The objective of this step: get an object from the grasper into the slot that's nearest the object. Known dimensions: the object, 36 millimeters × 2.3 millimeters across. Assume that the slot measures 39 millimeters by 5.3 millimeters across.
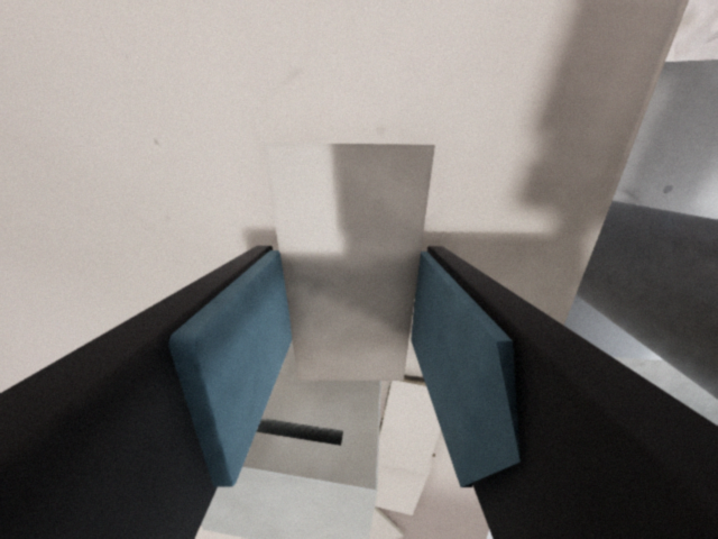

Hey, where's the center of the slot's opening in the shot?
(290, 429)
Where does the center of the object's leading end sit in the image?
(351, 377)
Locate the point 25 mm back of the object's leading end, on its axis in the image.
(350, 319)
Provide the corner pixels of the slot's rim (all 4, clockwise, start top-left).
(243, 415), (343, 430), (341, 445), (236, 428)
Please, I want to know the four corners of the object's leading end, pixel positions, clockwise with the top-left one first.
(299, 375), (402, 374), (403, 380), (298, 380)
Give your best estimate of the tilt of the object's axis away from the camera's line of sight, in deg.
39°
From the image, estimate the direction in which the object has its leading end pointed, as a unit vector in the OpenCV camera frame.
[-0.01, 0.89, 0.45]
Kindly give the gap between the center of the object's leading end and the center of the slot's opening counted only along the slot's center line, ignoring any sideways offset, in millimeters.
24.0 mm
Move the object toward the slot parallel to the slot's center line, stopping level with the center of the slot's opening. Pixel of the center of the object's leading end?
(347, 423)
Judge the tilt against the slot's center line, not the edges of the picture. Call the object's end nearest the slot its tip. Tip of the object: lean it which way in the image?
Left
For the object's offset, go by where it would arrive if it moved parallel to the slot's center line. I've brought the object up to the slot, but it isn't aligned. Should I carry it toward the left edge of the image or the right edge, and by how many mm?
The left edge, 21.4 mm
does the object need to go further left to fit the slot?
yes
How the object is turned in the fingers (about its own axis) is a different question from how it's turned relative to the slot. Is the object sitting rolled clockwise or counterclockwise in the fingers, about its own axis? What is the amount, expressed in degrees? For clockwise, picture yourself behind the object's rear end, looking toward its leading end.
0°
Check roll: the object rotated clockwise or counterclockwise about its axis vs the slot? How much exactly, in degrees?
Counterclockwise, 7°
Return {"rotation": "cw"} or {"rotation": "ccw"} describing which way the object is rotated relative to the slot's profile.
{"rotation": "ccw"}
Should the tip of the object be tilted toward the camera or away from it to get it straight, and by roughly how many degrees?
Toward the camera, 2°
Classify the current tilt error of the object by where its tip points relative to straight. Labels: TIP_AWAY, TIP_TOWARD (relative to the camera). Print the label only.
TIP_AWAY
